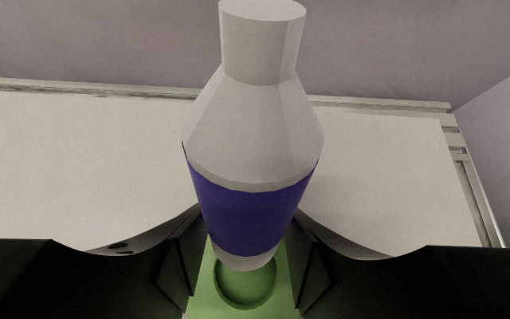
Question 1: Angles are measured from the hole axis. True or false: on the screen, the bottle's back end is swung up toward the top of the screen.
True

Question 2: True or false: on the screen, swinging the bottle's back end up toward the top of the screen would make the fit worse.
True

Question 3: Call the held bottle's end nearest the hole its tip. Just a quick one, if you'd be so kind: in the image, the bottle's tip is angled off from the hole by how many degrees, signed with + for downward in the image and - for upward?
+19°

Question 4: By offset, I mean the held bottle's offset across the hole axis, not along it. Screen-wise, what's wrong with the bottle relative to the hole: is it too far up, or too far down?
It's too far up on the screen.

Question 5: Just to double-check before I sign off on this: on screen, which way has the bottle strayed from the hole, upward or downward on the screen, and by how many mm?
Upward, 28 mm
